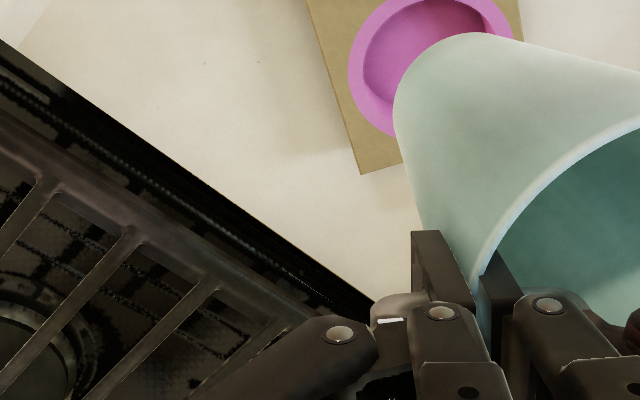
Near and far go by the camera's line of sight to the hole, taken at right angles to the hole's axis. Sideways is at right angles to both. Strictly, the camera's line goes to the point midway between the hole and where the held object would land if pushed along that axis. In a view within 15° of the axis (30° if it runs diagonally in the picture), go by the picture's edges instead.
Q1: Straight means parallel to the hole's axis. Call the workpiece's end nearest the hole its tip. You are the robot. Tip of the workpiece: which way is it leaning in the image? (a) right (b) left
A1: b
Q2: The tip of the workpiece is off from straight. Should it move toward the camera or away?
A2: toward
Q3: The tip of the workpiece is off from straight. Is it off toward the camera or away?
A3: away
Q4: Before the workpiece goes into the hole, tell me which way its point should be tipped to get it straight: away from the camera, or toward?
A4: Toward
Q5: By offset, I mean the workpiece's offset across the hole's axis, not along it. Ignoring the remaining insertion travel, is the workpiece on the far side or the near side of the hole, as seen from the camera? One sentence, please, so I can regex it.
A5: It is on the near side.
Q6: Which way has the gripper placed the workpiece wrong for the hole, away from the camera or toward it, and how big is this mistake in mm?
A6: Toward the camera, 19.0 mm.
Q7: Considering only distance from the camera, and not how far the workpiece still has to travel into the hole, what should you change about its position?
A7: Move it farther from the camera
